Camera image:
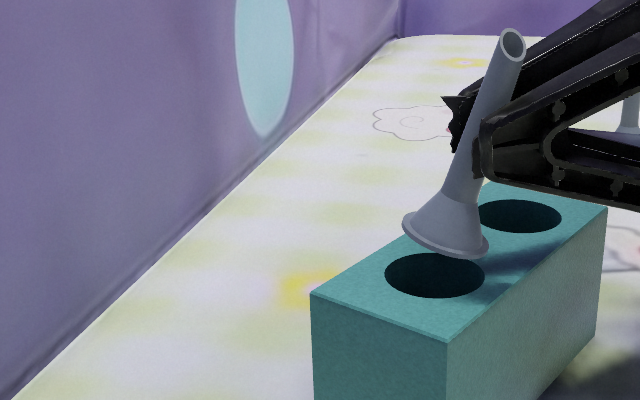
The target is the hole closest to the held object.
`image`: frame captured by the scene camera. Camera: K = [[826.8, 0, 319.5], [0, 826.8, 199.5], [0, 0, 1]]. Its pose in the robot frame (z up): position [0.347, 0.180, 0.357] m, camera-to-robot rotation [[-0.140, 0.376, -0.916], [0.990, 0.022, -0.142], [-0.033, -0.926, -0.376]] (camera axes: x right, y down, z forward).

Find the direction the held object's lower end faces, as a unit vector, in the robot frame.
[0.02, -0.29, -0.96]

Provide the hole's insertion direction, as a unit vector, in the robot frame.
[0.00, 0.00, -1.00]

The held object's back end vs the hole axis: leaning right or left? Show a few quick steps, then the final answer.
Lower end at (444, 236)
30 mm back along its center line: (488, 114)
If it were straight, that would be at (447, 109)
The difference has a component of 40.8 px right
At about 4.74 px/mm, that's 40.8 / 4.74 = 8.6 mm
Its back end leans asin(8.6 / 30) = 17° that way, so its lower end points left
=> Right

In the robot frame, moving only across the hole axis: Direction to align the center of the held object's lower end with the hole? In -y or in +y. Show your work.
Move right ≈ -2.1 mm, along [0.00, 1.00, 0.00]
Move away from the camera ≈ 0.8 mm, along [-1.00, 0.00, 0.00]
y: -2.1 × 1.0 + 0.8 × 0.0 = -2.1 mm
=> -y

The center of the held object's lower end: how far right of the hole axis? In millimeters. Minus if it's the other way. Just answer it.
2.1

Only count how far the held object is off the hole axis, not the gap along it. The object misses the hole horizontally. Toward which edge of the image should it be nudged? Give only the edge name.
left

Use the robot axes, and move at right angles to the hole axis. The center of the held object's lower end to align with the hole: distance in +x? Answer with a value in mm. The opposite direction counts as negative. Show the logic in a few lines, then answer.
Move right ≈ -2.1 mm, along [0.00, 1.00, 0.00]
Move away from the camera ≈ 0.8 mm, along [-1.00, 0.00, 0.00]
x: -2.1 × 0.0 + 0.8 × -1.0 = -0.8 mm
=> -0.8

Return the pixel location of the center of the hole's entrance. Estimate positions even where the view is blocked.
(434, 274)

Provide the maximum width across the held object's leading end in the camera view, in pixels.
91

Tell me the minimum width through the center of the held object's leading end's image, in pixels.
34

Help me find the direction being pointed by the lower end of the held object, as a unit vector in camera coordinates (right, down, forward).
[-0.25, 0.89, 0.39]

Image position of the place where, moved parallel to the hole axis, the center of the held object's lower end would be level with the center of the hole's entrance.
(443, 276)
